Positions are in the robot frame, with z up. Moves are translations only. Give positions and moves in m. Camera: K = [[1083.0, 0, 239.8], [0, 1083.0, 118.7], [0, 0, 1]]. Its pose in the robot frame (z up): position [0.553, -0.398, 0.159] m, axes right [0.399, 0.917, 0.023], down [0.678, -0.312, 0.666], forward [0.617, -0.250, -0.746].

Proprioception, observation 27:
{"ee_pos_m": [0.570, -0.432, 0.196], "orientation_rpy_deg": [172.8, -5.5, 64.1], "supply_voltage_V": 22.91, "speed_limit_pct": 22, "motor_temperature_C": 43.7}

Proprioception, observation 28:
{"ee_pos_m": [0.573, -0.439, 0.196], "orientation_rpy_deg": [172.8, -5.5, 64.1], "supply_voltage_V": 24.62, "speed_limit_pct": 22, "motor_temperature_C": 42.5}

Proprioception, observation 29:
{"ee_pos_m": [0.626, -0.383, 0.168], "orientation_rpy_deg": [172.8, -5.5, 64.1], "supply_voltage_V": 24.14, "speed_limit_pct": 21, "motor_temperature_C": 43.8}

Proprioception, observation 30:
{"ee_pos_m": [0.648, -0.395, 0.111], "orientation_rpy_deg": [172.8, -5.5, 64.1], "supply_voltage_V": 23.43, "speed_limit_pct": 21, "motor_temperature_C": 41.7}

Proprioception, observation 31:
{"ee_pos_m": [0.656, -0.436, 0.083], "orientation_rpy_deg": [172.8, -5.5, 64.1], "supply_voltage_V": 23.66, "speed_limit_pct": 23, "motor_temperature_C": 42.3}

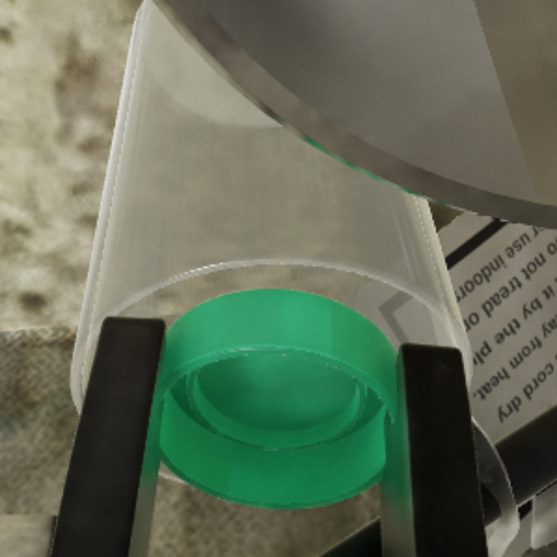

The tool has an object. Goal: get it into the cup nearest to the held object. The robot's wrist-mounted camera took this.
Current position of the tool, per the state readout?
[0.656, -0.436, 0.083]

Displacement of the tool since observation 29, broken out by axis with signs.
[0.030, -0.053, -0.085]

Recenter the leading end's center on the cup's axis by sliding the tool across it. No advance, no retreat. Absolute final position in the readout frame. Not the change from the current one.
[0.666, -0.441, 0.083]
